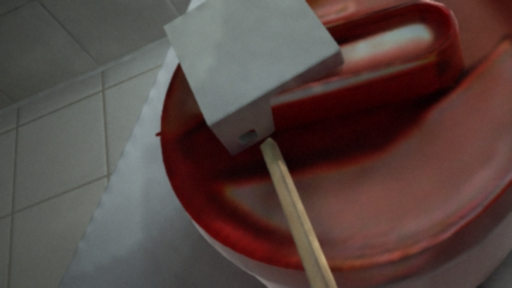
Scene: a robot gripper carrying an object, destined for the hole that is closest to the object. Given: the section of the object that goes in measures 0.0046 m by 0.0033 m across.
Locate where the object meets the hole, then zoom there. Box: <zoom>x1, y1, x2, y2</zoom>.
<zoom>210, 120, 340, 250</zoom>
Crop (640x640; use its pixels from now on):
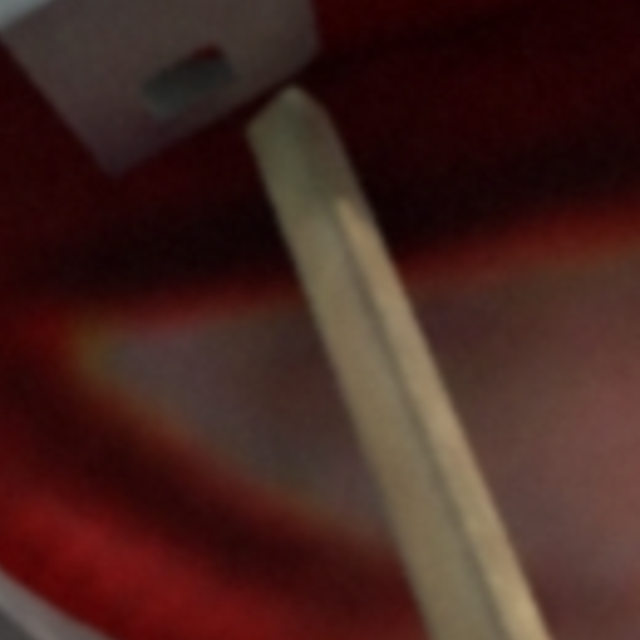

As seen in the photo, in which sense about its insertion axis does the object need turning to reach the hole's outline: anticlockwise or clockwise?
clockwise

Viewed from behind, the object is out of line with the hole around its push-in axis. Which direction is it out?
Counterclockwise

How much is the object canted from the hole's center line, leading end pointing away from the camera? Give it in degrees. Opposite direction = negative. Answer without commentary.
23

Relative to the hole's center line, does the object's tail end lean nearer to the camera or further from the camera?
nearer

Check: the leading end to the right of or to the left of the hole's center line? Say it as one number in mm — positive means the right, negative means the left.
4

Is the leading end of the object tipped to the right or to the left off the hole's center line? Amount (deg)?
right, 4 degrees

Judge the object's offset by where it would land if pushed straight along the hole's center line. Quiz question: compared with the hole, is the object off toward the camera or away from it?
Away from it

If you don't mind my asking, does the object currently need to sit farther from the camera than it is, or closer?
closer

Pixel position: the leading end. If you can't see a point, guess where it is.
(285, 121)

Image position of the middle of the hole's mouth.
(186, 82)

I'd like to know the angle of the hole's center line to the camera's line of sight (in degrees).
53 degrees

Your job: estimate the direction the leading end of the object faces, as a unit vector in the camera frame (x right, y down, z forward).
[-0.18, -0.49, 0.85]

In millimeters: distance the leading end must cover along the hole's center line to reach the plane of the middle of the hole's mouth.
3 mm

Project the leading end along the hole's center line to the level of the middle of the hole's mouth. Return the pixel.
(265, 85)
